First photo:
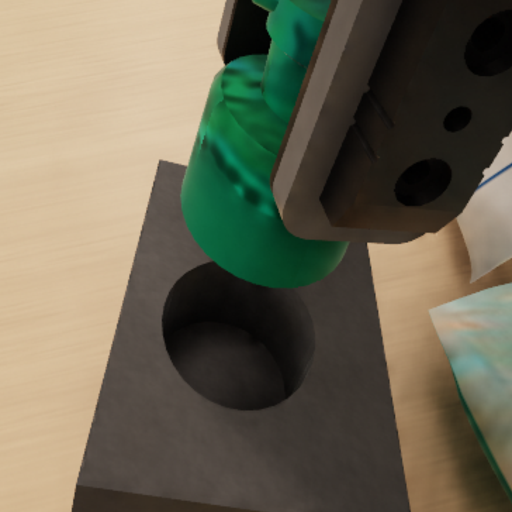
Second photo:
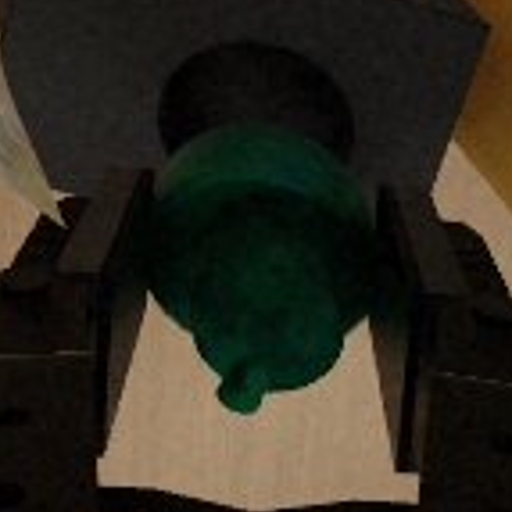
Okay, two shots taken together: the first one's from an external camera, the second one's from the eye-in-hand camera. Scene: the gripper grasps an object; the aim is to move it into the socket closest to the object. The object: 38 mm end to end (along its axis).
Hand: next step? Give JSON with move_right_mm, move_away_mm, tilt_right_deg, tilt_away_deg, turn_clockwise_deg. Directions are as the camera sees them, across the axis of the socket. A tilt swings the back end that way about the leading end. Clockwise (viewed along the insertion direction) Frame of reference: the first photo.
{"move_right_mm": 3.1, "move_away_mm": 2.8, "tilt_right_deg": 0, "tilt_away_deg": 0, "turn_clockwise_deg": 0}
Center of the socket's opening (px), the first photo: (241,327)
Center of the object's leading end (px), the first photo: (267,211)
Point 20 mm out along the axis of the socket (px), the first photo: (268,258)
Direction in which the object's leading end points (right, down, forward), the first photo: [-0.27, 0.73, 0.62]
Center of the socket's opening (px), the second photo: (257,125)
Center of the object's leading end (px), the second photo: (264,212)
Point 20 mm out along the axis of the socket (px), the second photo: (258,162)
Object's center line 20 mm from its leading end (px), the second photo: (265,270)
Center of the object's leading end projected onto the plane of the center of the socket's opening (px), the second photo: (261,145)
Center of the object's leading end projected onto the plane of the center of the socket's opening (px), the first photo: (223,331)
